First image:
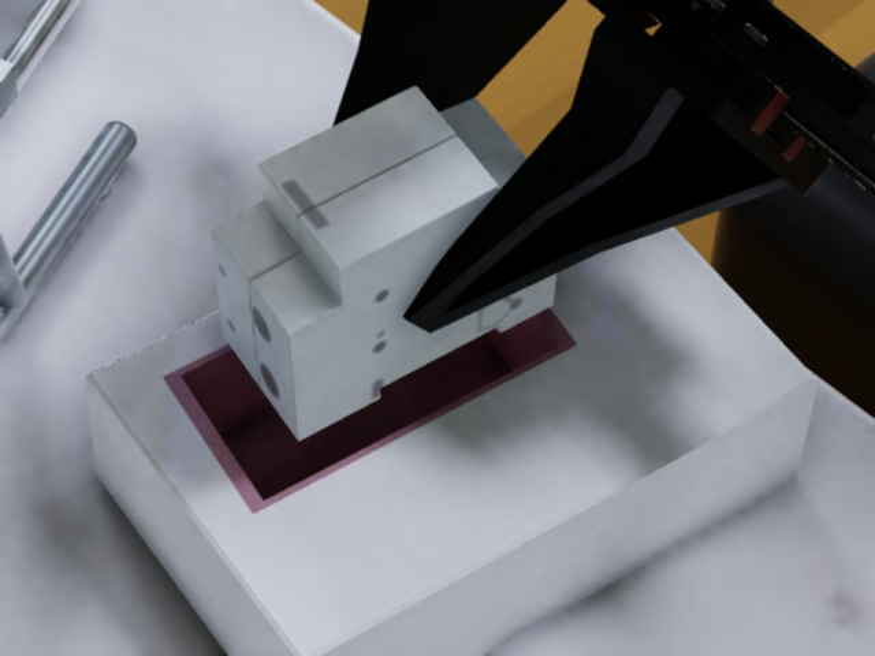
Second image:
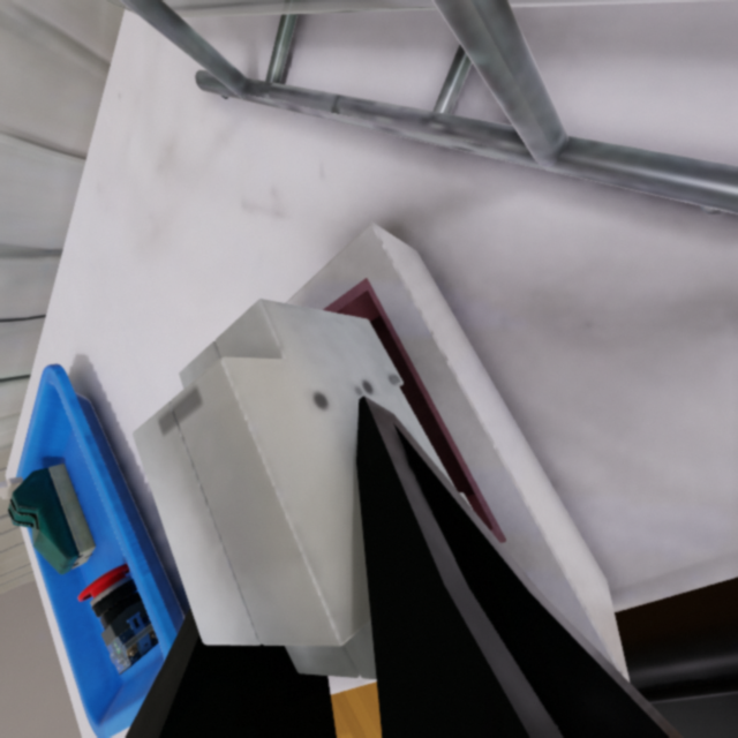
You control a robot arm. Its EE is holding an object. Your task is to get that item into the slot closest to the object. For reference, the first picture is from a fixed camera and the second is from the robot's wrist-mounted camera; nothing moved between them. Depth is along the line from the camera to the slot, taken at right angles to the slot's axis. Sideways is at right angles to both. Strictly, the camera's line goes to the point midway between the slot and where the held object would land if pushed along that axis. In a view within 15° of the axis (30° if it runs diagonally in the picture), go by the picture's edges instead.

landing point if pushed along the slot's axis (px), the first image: x=388, y=341

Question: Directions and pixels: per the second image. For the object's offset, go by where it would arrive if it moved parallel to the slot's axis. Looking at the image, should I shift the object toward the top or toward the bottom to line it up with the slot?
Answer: Shift it toward the top of the image.

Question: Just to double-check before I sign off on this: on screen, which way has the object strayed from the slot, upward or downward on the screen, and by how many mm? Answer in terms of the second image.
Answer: Downward, 6 mm
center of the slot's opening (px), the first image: x=371, y=360
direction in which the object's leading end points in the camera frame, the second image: [0.50, -0.10, 0.86]

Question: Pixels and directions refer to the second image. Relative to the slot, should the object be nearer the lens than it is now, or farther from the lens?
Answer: Farther

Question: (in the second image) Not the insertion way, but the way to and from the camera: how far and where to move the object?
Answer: 2 mm farther from the camera
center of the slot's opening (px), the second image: x=375, y=422
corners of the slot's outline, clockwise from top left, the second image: x=289, y=345, x=364, y=283, x=493, y=528, x=385, y=554
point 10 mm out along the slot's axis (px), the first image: x=372, y=332

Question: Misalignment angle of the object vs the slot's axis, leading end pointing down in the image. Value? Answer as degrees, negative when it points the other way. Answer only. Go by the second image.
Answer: -1
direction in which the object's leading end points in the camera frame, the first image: [-0.05, 0.63, 0.77]
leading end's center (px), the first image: x=389, y=322
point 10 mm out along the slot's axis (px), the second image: x=358, y=430
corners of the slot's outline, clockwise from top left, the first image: x=171, y=380, x=470, y=231, x=568, y=341, x=263, y=500
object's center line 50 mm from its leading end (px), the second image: x=226, y=544

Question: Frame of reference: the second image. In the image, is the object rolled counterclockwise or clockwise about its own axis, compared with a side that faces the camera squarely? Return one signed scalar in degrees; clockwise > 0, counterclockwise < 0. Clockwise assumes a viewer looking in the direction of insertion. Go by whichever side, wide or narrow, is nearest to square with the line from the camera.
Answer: 5

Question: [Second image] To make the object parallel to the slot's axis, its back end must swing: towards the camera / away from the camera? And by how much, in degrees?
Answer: 0 deg

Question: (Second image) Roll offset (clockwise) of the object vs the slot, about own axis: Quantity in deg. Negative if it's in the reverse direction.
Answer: -1

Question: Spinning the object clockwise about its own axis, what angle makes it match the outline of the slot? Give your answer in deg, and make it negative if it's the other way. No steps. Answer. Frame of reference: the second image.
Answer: 1
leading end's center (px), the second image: x=379, y=443
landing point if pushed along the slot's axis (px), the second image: x=389, y=436
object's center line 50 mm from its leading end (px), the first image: x=398, y=166

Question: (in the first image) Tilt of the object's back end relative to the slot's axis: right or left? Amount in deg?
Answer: right, 1 deg
